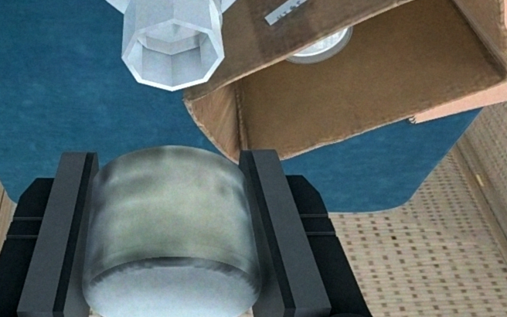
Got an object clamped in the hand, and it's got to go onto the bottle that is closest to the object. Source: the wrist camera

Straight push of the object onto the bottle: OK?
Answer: No. Swing the object's tail end 5° further from the camera, pivoting on its leading end. Move the object 2 mm to the right and 1 mm nearer to the camera. Then guide it straight on.

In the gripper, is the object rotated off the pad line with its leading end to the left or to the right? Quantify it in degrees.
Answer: 0°
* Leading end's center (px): (169, 194)
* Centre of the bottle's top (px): (173, 57)
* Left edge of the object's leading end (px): (90, 196)
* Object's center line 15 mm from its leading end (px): (171, 265)
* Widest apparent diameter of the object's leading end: 157 px
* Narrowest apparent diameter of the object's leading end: 89 px
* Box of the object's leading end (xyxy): [90, 144, 247, 233]
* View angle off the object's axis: 57°
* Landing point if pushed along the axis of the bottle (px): (165, 61)
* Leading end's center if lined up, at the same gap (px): (179, 190)
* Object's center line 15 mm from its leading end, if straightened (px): (171, 268)
